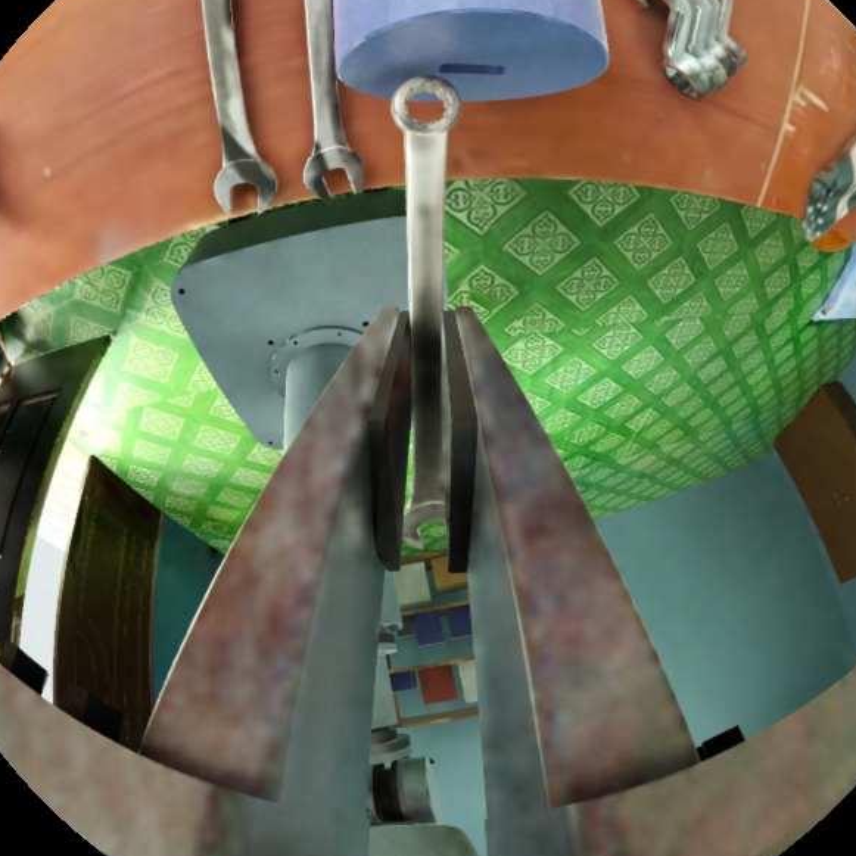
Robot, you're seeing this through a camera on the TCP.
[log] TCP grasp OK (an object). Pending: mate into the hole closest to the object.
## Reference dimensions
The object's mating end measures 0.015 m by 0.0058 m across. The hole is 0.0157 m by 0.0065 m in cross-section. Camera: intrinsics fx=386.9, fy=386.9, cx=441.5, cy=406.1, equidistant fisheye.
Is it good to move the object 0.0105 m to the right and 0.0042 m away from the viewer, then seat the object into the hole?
No. Tilt the object's tail end 3.6° to the right, pivoting on its leading end. Then make that move, and slide it straight in.
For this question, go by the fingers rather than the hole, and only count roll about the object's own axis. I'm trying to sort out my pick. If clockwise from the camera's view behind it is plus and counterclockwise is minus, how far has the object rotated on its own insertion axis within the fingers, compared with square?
7.4°
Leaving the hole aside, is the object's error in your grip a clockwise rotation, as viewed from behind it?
Yes
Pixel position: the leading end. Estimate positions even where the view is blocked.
(426, 77)
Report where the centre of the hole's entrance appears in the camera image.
(473, 69)
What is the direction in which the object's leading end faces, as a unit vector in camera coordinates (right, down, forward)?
[0.00, -0.88, -0.47]
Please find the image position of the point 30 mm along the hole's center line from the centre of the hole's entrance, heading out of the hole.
(481, 187)
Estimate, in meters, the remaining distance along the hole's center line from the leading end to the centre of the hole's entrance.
0.0030 m
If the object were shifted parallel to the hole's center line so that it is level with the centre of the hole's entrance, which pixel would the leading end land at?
(425, 65)
